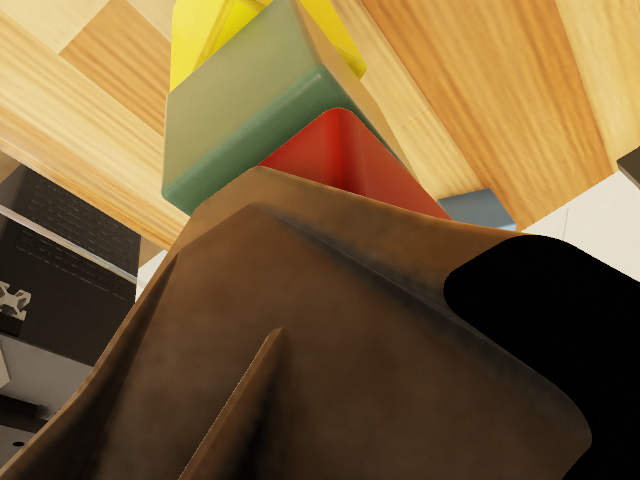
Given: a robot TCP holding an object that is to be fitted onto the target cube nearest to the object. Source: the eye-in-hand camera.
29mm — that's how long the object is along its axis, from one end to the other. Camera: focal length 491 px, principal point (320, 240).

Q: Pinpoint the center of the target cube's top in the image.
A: (302, 197)
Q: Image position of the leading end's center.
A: (327, 227)
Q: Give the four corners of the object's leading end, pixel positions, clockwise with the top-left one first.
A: (183, 221), (340, 95), (467, 233), (319, 315)
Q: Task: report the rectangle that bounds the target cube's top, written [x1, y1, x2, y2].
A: [155, 62, 430, 288]
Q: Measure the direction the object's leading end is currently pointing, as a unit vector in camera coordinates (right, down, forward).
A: [-0.01, -0.69, 0.72]
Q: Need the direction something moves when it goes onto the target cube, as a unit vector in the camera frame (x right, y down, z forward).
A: [-0.19, -0.69, 0.69]
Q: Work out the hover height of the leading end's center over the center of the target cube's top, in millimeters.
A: 5.0
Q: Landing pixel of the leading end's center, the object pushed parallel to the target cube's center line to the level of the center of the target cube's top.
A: (321, 205)
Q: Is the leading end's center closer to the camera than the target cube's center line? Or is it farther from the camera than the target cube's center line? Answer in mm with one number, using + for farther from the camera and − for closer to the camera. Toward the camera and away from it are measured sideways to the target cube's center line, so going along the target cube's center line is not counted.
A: 2.5
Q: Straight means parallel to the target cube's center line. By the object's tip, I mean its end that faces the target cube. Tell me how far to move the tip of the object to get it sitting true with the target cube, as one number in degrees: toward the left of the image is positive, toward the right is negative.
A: 10°
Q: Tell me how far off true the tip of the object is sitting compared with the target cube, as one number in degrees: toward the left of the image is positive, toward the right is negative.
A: -10°
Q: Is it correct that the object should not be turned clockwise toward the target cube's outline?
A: No
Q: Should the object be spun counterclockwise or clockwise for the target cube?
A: Clockwise
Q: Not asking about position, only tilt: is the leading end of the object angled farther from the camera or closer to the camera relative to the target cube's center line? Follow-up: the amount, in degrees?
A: 3 deg farther
